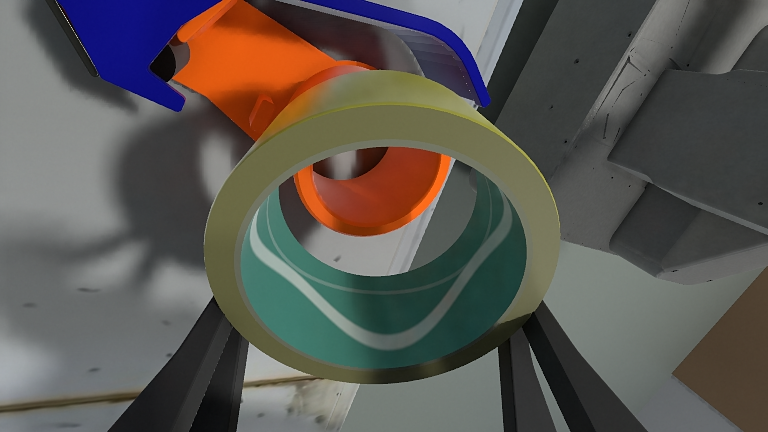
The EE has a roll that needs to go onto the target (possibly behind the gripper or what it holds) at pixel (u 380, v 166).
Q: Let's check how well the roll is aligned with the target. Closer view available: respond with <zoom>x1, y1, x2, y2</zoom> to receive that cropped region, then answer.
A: <zoom>150, 0, 580, 430</zoom>
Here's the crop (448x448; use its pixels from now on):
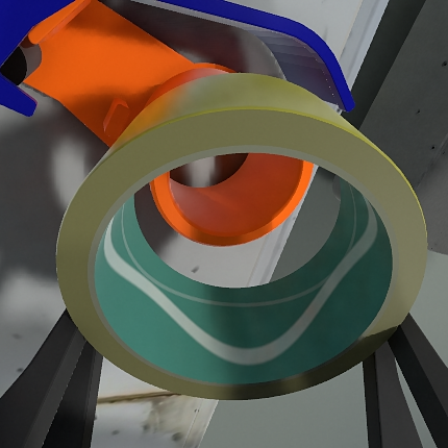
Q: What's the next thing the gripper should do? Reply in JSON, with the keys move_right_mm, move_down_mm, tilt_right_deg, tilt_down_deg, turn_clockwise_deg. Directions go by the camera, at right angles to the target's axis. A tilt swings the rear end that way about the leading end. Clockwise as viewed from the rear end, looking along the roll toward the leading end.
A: {"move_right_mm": 9.1, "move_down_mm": -4.6, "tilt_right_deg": 18, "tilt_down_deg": -1, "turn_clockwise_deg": 0}
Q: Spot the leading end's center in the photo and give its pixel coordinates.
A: (238, 209)
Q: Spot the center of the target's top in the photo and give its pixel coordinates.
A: (239, 173)
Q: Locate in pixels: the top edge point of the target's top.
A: (239, 79)
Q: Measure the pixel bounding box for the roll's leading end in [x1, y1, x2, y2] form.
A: [107, 72, 365, 303]
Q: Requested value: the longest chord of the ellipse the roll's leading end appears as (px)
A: 258
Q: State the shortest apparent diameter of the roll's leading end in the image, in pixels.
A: 230
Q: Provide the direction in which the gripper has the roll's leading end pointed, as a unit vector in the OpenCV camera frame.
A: [-0.05, -0.52, 0.85]
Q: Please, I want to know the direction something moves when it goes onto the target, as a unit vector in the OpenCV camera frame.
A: [-0.36, -0.46, 0.81]
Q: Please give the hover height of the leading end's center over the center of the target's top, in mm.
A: 23.0
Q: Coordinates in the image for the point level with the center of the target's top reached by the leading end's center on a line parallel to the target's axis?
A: (219, 186)
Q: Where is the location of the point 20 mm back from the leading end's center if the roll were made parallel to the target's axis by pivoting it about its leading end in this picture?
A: (260, 236)
